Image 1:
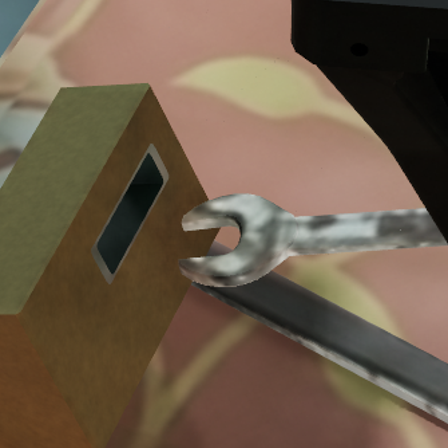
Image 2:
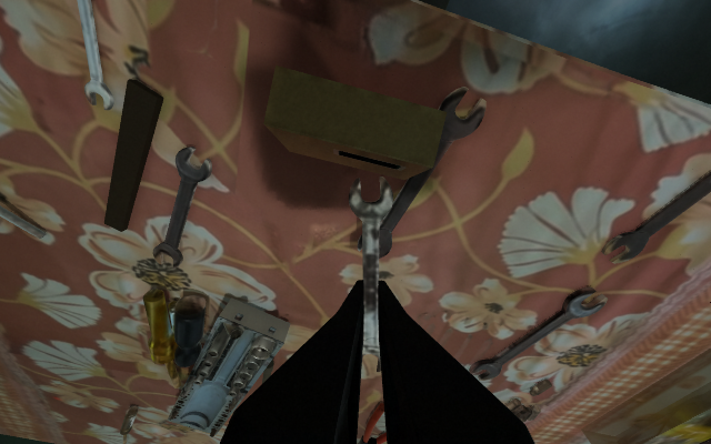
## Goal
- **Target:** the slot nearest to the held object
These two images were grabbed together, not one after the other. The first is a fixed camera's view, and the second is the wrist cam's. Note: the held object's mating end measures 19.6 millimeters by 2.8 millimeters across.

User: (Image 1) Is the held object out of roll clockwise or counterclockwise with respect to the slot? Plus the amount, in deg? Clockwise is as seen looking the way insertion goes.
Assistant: Counterclockwise, 7 deg
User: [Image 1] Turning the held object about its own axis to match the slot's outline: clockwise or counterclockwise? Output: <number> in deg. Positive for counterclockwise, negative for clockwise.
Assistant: -7
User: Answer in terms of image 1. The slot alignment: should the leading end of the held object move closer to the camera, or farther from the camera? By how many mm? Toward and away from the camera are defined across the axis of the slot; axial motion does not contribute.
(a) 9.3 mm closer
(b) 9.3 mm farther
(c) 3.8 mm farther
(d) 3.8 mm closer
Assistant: a
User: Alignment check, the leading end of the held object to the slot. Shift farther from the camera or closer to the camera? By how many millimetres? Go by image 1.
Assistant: Closer, 9.3 mm
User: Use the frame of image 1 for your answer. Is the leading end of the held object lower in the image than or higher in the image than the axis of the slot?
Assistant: Lower
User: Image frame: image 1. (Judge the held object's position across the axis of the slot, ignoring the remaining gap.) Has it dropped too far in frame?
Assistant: Yes
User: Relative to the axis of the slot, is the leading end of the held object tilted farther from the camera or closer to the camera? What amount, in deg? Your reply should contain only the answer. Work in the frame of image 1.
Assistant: Closer, 17 deg
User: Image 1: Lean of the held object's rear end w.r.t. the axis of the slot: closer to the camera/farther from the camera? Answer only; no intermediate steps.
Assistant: Farther
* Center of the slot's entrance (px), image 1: (130, 212)
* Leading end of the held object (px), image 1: (180, 243)
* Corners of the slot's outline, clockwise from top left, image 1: (148, 150), (164, 181), (112, 276), (95, 245)
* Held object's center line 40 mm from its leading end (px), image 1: (404, 230)
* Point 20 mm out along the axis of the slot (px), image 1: (228, 210)
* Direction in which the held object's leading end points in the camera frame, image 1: [-0.94, 0.07, 0.33]
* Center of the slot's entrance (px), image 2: (369, 160)
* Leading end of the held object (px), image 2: (370, 176)
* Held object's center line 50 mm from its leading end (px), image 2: (369, 282)
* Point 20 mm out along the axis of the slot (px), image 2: (357, 210)
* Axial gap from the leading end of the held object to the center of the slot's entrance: 4.2 mm
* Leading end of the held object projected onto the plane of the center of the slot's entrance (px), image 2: (372, 166)
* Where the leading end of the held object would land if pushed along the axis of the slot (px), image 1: (159, 243)
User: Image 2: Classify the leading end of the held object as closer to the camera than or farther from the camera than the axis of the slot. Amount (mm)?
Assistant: Farther, 10.6 mm
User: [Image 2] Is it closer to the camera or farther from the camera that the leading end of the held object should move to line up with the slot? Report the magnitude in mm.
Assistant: Closer, 10.6 mm
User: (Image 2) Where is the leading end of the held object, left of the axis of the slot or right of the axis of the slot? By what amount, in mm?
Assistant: Right, 2.1 mm
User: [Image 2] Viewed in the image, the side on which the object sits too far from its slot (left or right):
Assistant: Right
